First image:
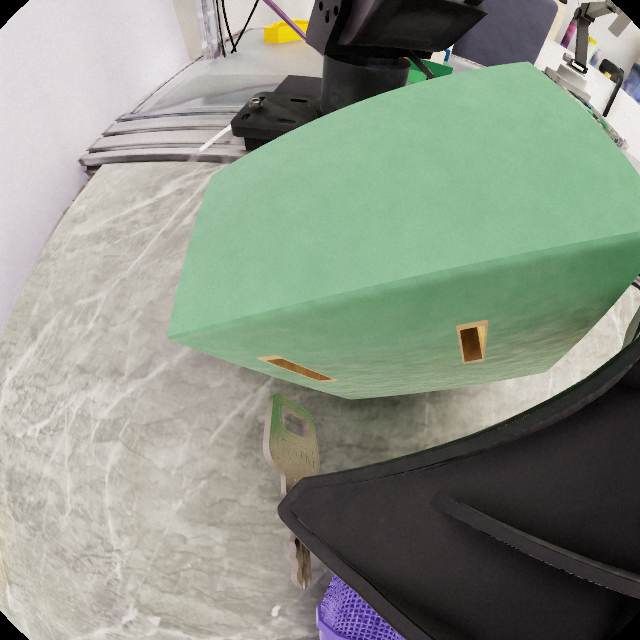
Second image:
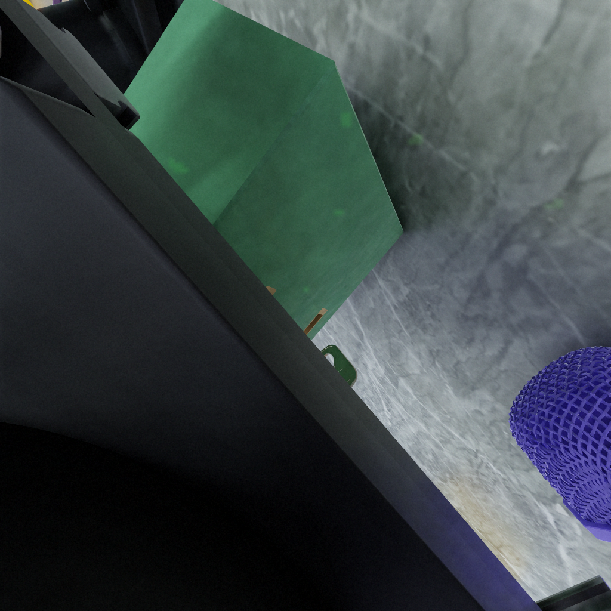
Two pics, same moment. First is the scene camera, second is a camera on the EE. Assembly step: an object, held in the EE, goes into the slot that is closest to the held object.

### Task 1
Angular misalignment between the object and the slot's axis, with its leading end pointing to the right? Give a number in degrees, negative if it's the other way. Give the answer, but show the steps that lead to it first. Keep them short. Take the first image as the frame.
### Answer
Leading end at (292, 403)
50 mm back along its center line: (302, 583)
If it were straight, that would be at (291, 568)
The difference has a component of 11.1 px to the right
At about 3.85 px/mm, that's 11.1 / 3.85 = 2.9 mm
Its rear end leans asin(2.9 / 50) = 3° that way, so its leading end points to the left
So: -3
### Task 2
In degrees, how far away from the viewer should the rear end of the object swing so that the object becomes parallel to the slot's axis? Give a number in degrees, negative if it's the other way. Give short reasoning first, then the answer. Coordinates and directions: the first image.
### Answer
If it were straight, the object would be seen about 83° from end-on
It's seen about 67° from end-on
Its rear end leans 83 - 67 = 16° toward the viewer, so its leading end points away from the viewer
So: 16
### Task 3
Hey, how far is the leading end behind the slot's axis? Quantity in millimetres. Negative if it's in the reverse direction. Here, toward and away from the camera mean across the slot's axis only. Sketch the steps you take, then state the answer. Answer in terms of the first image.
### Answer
The first image: leading end at (292, 403), slot at (303, 371)
The second image: leading end at (314, 356), slot at (299, 339)
Let g be the gap along the axis, d the offset away from the first image's camera, and s the offset to the right in the first image
s ≈ -2.8 mm
In the first image it looks 9.4 mm out along the axis: 0.98 g + 0.22 d = 9.4
In the second image it looks -0.5 mm across the axis (right is positive): 0.95 d + 0.31 s = -0.5
Solving: g = 9.5 mm, d = 0.4 mm
So: 0.4
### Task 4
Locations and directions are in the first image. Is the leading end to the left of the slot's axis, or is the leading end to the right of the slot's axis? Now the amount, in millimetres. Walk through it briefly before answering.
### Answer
Leading end at (292, 403), slot at (303, 371)
Gap along the axis ≈ 9.5 mm
Pushed straight in, it lands at (293, 371)
Its miss has a component of 9.6 px to the left
Scale that way ≈ 3.41 px/mm
Offset = 9.6 / 3.41 = 2.8 mm
So: Left, 2.8 mm
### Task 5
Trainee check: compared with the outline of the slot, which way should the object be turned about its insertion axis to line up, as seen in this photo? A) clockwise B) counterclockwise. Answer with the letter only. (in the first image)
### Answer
B
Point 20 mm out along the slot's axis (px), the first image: (301, 439)
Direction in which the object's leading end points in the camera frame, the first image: [-0.07, -0.77, 0.63]
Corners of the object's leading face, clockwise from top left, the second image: (295, 368), (332, 342), (334, 343), (297, 369)
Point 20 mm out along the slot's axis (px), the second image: (330, 371)
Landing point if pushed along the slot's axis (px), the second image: (300, 341)
